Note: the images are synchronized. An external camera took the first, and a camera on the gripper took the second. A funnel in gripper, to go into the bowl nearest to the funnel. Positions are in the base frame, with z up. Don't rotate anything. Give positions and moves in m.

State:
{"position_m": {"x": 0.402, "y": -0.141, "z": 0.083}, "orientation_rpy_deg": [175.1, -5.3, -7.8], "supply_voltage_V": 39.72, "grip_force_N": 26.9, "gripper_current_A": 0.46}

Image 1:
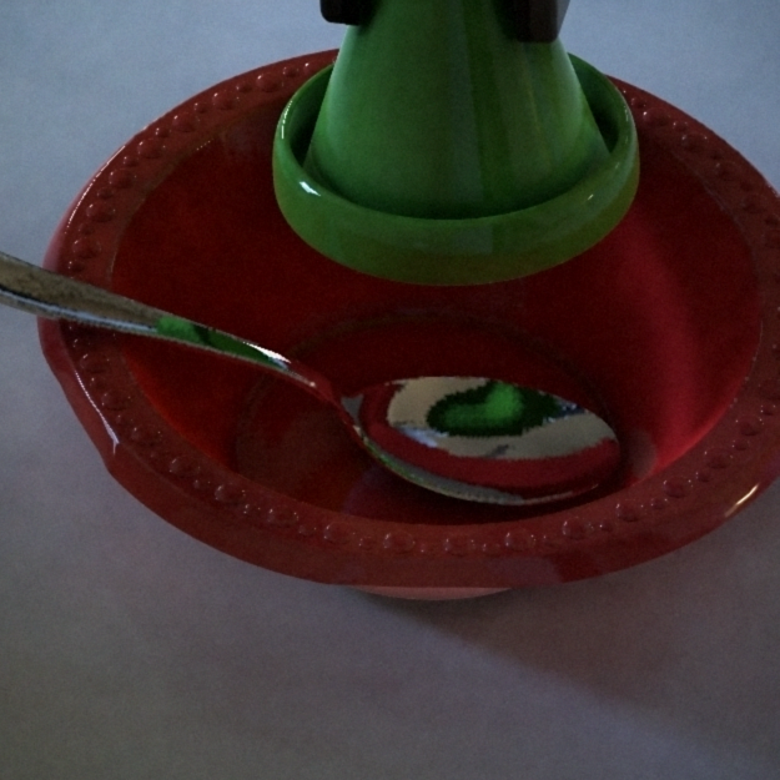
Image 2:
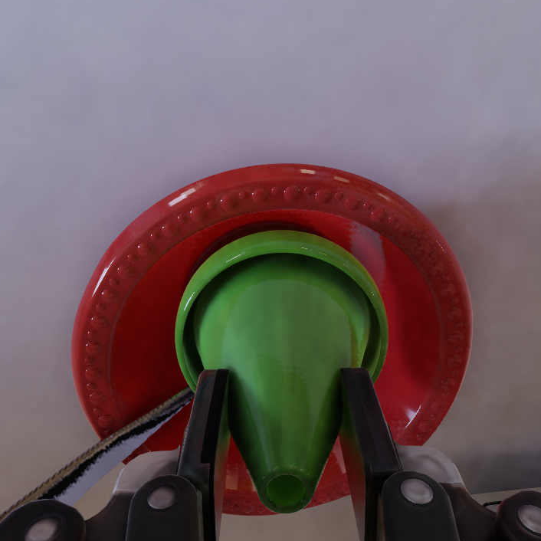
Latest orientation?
[175.1, -5.3, -7.8]

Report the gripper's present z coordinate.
0.083 m
